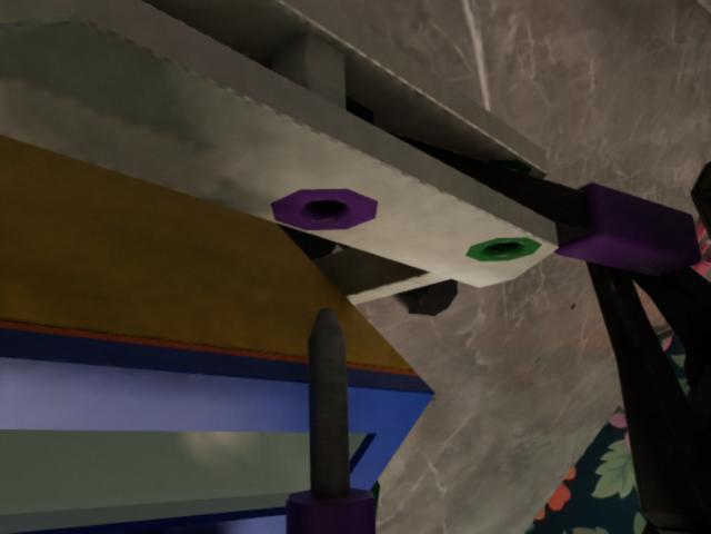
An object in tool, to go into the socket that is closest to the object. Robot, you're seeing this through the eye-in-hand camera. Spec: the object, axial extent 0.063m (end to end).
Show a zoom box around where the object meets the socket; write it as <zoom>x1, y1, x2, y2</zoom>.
<zoom>160, 130, 560, 530</zoom>
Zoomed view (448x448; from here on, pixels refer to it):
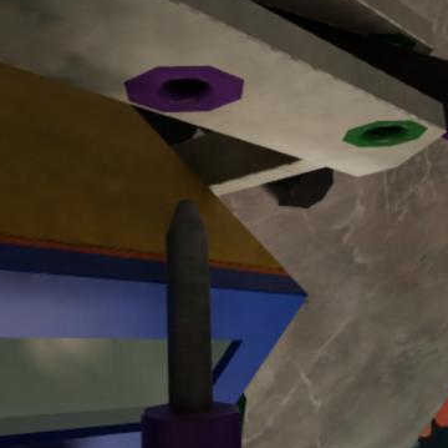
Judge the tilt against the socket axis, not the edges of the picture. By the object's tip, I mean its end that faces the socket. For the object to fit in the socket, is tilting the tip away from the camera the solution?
Yes
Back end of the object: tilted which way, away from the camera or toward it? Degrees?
Away from the camera, 8°
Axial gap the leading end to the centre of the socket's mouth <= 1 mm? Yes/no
No
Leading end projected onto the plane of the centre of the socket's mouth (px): (184, 95)
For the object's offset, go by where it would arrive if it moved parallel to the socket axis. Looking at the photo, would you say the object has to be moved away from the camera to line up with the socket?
No
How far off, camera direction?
1.8 mm too far from the camera.
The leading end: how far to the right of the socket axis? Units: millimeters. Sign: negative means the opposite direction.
-0.1
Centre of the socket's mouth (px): (184, 90)
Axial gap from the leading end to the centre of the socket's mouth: 16.0 mm
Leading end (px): (186, 200)
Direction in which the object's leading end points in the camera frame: [-0.03, -0.98, 0.17]
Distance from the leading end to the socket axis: 1.8 mm
